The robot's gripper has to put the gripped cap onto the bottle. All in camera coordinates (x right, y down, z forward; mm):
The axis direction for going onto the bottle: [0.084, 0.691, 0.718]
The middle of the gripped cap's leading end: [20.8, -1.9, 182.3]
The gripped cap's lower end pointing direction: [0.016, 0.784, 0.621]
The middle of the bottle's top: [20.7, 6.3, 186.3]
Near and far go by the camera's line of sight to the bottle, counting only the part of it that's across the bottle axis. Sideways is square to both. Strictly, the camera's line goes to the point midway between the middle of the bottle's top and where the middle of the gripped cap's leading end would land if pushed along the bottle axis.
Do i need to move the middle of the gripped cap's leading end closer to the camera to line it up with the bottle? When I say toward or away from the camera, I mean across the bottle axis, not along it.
yes

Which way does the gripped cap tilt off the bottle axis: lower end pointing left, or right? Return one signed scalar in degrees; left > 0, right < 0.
+3

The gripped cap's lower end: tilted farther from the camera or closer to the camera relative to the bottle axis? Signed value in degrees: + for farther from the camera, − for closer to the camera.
-8

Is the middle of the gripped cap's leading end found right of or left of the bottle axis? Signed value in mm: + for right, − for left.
+0.6
